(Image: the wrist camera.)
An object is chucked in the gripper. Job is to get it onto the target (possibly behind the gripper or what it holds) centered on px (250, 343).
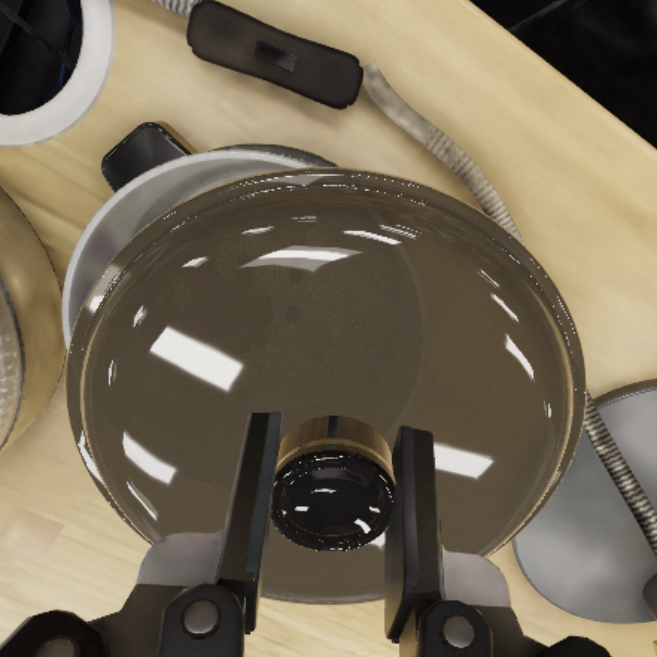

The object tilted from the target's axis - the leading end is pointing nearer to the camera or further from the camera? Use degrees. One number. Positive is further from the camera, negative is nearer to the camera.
-7

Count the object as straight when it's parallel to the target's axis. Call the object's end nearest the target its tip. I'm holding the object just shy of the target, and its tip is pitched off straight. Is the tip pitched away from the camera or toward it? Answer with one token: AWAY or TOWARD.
TOWARD

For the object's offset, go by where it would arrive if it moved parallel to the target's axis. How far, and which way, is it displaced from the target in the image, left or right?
28 mm right

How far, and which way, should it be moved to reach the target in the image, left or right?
28 mm left

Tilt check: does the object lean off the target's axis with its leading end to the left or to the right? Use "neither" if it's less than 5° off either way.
neither

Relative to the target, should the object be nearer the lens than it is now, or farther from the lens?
Farther

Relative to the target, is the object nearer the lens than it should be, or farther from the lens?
Nearer

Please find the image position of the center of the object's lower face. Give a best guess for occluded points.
(335, 425)

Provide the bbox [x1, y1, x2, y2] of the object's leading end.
[70, 167, 582, 594]

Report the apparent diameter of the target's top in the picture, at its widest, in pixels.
374 px

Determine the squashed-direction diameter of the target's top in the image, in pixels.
339 px

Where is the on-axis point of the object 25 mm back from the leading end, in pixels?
(333, 494)

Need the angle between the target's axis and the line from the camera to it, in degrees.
22°

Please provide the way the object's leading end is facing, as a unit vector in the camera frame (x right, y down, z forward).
[-0.07, -0.51, 0.86]

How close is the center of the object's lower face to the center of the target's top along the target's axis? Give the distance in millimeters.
68 mm

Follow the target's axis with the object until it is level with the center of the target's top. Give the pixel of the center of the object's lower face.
(339, 333)

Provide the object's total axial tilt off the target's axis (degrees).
7°
